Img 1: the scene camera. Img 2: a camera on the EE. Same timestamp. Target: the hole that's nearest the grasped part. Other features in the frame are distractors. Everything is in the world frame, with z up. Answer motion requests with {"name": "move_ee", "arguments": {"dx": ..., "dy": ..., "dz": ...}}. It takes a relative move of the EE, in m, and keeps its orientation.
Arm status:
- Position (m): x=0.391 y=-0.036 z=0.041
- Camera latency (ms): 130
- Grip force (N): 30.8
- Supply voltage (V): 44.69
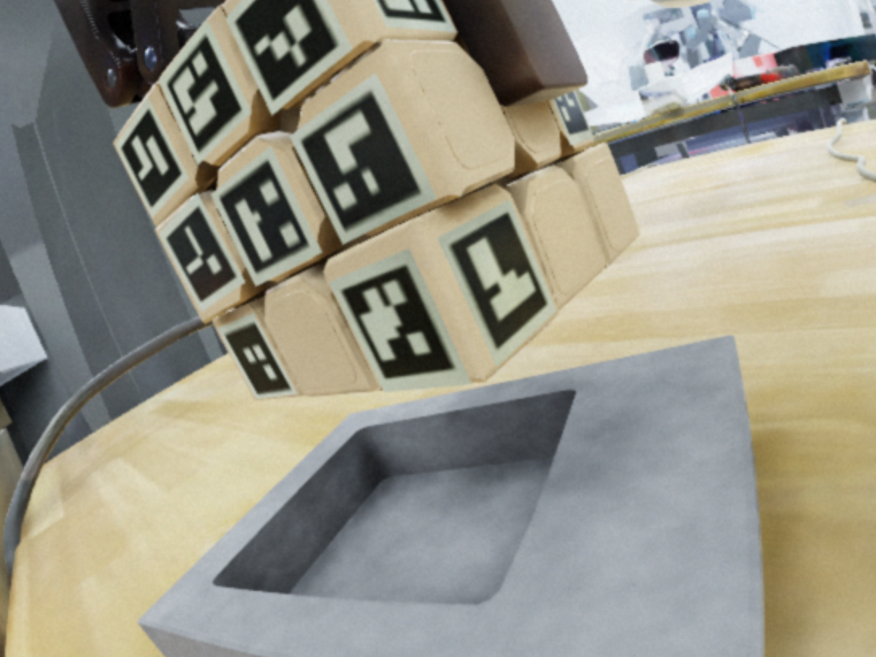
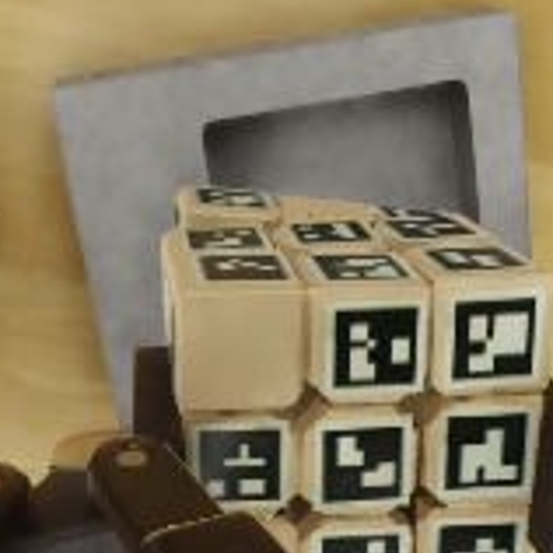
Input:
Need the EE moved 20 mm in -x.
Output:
{"name": "move_ee", "arguments": {"dx": -0.020, "dy": 0.000, "dz": 0.000}}
